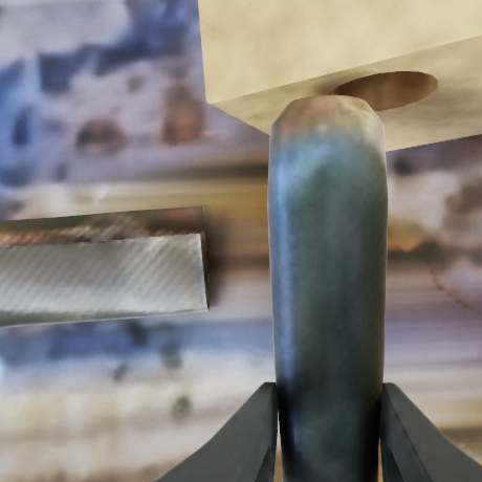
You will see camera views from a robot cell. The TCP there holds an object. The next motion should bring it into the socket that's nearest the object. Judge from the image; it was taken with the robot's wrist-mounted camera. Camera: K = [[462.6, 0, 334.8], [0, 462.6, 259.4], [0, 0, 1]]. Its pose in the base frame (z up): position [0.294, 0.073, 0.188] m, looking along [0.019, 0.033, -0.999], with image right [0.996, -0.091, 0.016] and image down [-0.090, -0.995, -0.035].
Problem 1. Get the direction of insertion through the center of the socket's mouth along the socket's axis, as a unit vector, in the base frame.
[0.00, 1.00, 0.00]
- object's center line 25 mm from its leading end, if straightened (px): (336, 212)
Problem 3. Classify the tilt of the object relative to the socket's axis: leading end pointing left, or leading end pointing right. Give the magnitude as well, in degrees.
right, 5°
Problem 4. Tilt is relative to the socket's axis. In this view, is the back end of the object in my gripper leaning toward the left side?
Yes
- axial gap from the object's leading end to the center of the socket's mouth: 7 mm
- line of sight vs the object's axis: 75°
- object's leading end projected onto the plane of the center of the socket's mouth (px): (323, 78)
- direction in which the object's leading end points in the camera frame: [-0.01, -1.00, -0.06]
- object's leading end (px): (326, 105)
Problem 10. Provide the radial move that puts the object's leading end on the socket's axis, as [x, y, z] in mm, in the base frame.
[14.7, 0.0, -12.6]
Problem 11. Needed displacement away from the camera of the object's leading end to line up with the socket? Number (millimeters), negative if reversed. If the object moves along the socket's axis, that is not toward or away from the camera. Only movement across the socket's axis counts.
14
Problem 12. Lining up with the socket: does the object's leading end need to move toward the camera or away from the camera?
away
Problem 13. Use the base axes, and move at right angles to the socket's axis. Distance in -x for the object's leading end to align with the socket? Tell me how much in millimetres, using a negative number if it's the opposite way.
-15
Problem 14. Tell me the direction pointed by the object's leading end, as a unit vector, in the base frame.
[0.08, 0.99, 0.09]
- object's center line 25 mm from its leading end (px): (327, 213)
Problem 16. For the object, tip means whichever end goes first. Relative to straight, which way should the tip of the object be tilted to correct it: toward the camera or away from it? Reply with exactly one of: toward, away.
away
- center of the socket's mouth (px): (380, 94)
